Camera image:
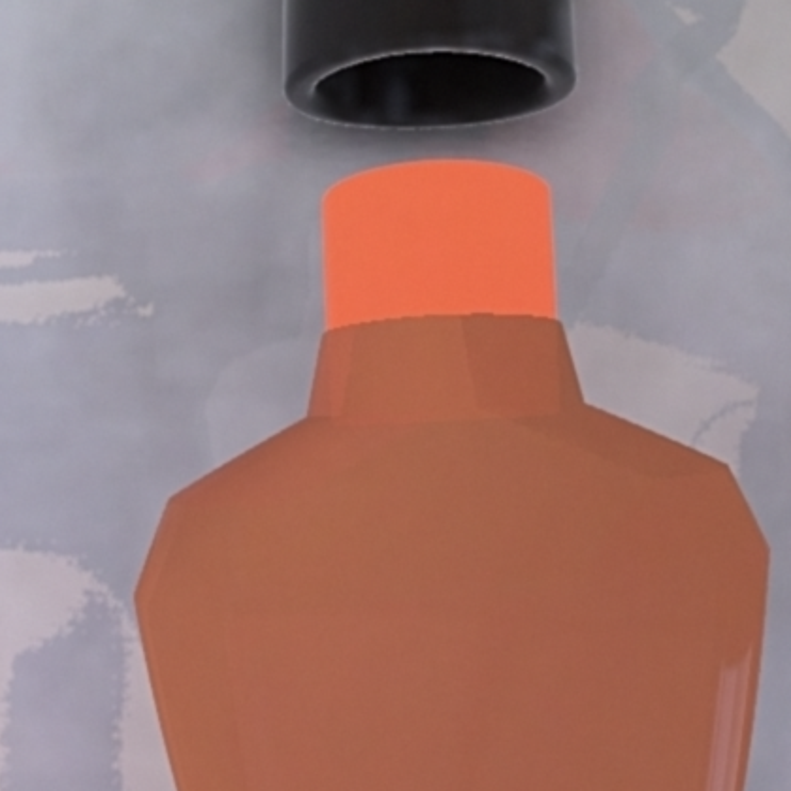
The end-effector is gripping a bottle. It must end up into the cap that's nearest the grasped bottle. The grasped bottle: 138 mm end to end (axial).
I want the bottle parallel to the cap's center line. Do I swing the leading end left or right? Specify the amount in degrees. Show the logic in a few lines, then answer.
Leading end at (436, 196)
50 mm back along its center line: (459, 666)
If it were straight, that would be at (455, 642)
The difference has a component of 2.4 px right
At about 8.74 px/mm, that's 2.4 / 8.74 = 0.3 mm
Its rear end leans asin(0.3 / 50) = 0° that way
=> 0 deg
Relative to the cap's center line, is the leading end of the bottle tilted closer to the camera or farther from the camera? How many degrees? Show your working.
If it were straight, the bottle would be seen about 80° from end-on
It's seen about 73° from end-on
Its rear end leans 80 - 73 = 7° closer to the camera, so its leading end points farther from the camera
=> Farther, 7 deg
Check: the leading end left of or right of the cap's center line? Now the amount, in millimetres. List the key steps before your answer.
Leading end at (436, 196), cap at (430, 94)
Gap along the axis ≈ 12.2 mm
Pushed straight in, it lands at (432, 87)
Its miss has a component of 2.4 px right
Scale that way ≈ 9.66 px/mm
Offset = 2.4 / 9.66 = 0.2 mm
=> Right, 0.2 mm
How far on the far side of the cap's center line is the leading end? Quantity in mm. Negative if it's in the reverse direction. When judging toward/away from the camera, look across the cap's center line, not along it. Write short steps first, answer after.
Leading end at (436, 196), cap at (430, 94)
Gap along the axis ≈ 12.2 mm
Pushed straight in, it lands at (432, 87)
Its miss has a component of 6.4 px closer to the camera
Scale that way ≈ 2.86 px/mm
Offset = 6.4 / 2.86 = 2.2 mm
=> -2.2
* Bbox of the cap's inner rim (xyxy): [312, 54, 547, 124]
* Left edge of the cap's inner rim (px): (313, 103)
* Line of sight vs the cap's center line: 72 deg
